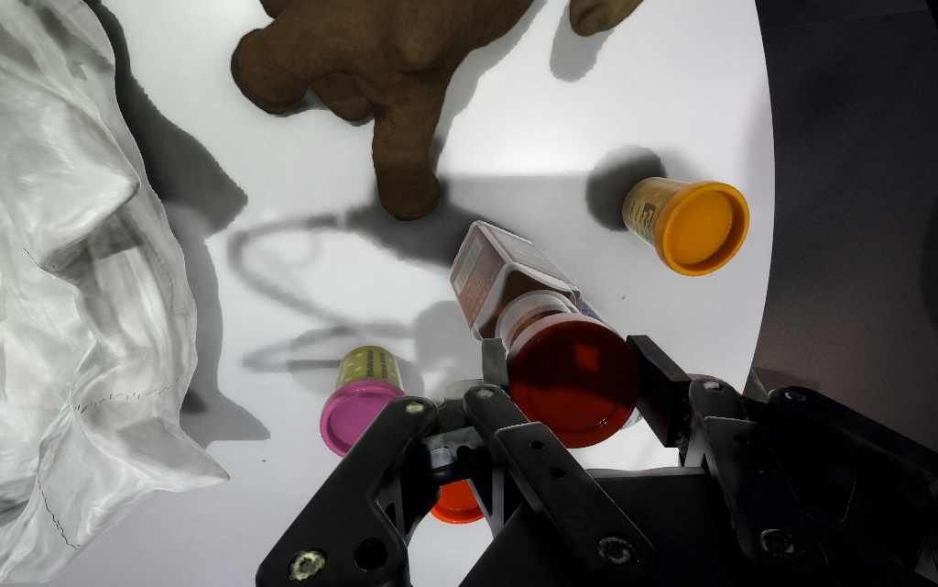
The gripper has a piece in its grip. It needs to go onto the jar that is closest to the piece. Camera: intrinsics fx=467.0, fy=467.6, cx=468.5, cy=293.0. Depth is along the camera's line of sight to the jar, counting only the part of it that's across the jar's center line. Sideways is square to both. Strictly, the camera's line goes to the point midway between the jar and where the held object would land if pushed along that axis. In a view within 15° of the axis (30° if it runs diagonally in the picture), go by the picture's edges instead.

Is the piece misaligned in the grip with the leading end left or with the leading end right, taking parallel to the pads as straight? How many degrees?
0°

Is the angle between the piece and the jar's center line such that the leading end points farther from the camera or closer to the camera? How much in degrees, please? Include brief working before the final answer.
If it were straight, the piece would be seen about 40° from end-on
It's seen about 22° from end-on
Its rear end leans 40 - 22 = 18° closer to the camera, so its leading end points farther from the camera
Answer: 18° farther

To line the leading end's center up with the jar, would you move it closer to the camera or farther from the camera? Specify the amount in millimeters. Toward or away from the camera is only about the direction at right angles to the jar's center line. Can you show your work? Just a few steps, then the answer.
Leading end at (565, 373), jar at (548, 346)
Gap along the axis ≈ 28.4 mm
Pushed straight on, it lands at (539, 335)
Its miss has a component of 13.3 px closer to the camera
Scale that way ≈ 1.99 px/mm
Offset = 13.3 / 1.99 = 6.7 mm
Answer: 6.7 mm farther

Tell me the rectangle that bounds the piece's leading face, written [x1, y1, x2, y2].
[504, 312, 627, 432]

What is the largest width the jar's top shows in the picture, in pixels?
92

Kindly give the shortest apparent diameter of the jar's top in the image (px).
74

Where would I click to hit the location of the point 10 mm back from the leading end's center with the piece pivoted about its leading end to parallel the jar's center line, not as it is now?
(576, 390)
